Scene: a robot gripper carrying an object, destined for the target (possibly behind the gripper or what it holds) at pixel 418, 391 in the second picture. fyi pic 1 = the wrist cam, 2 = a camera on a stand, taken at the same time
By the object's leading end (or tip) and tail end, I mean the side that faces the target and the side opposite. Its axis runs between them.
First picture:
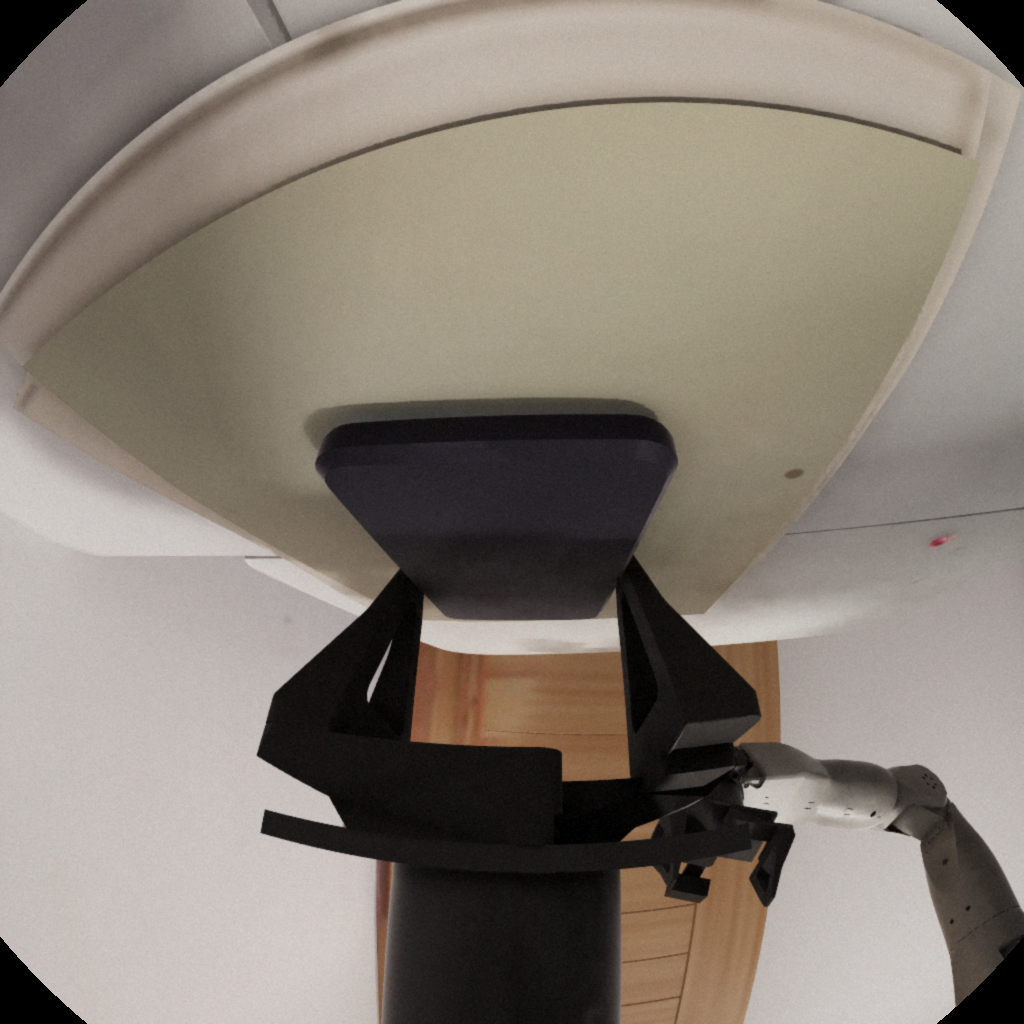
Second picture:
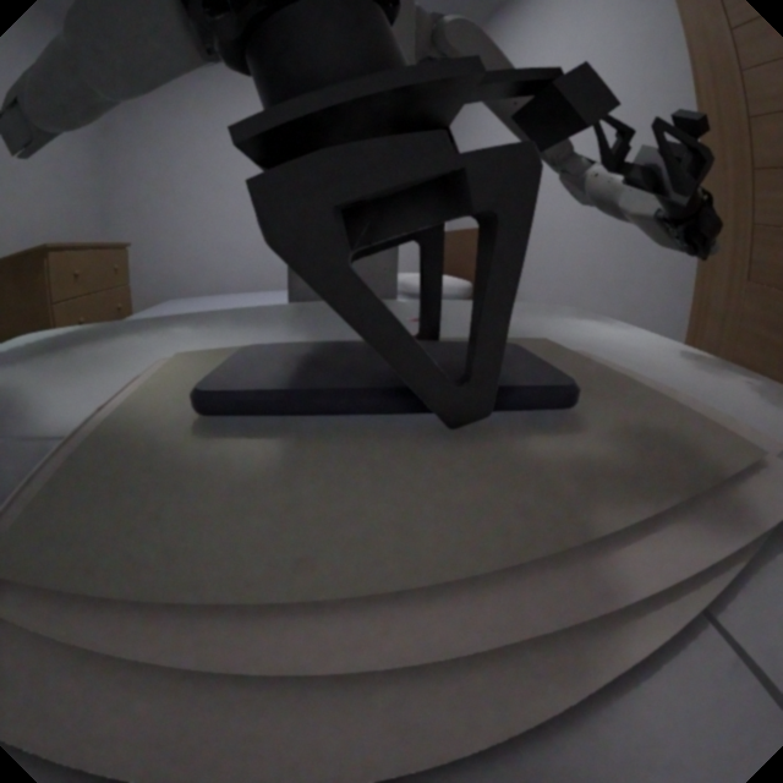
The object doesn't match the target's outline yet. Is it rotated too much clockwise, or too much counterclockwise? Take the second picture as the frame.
It's rotated too much clockwise.
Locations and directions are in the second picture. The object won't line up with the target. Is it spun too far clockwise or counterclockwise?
It's spun 8° too far clockwise.
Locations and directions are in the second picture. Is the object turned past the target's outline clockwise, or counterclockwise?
clockwise
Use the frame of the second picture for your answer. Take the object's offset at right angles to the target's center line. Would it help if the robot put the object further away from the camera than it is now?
No
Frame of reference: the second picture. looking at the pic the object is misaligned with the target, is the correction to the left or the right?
to the right
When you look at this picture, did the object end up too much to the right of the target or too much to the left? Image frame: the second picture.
left
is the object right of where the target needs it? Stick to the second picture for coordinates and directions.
no
